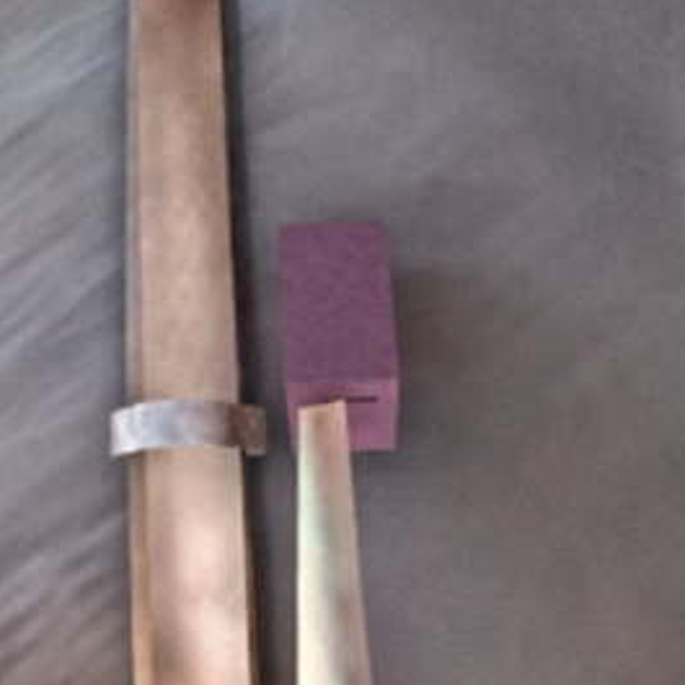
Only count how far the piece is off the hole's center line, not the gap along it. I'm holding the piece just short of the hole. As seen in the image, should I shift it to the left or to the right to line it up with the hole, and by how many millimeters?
To the right, 7 mm
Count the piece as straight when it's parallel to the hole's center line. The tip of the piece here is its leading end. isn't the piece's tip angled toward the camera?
no
